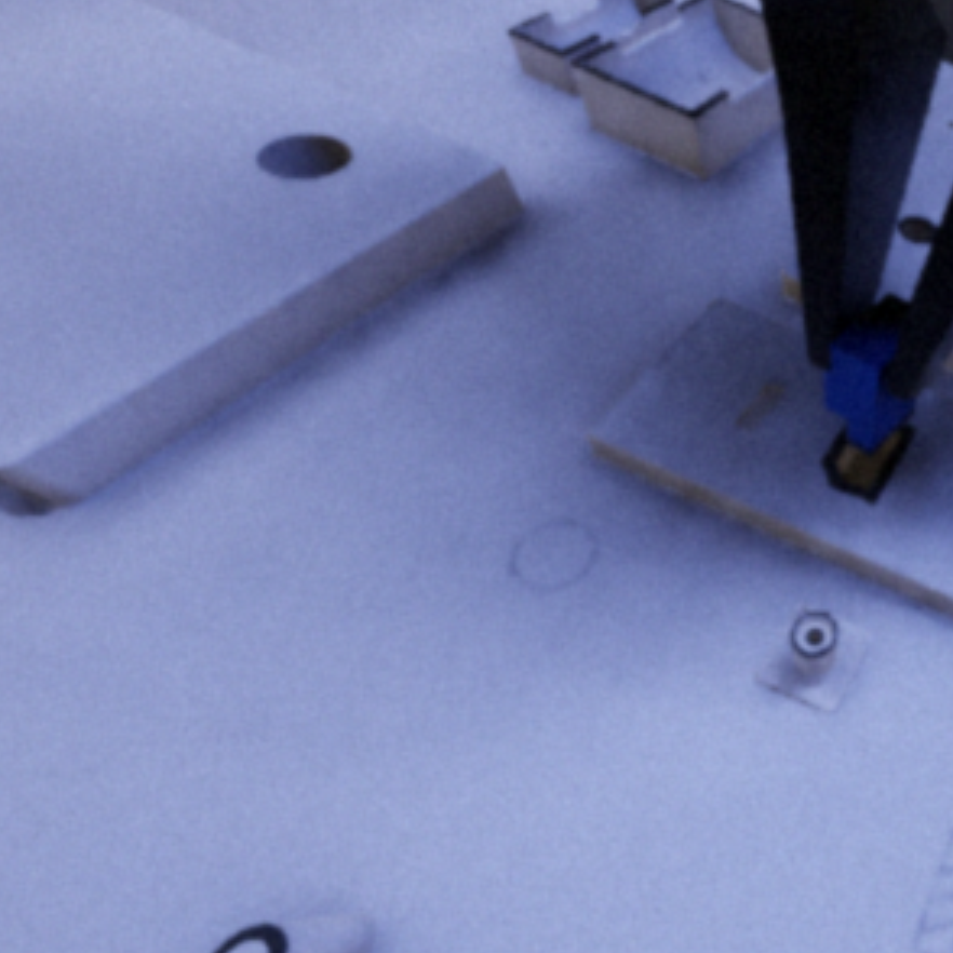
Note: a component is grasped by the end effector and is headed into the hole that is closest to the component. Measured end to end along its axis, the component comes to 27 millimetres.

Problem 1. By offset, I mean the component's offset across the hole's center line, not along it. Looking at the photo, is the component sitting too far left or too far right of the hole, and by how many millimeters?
Too far right, 2 mm
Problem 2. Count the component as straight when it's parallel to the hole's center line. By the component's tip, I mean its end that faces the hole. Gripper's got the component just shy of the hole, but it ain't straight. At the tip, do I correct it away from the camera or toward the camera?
Away
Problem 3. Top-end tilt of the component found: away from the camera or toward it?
The top end is tilted 9.5° away from the camera.
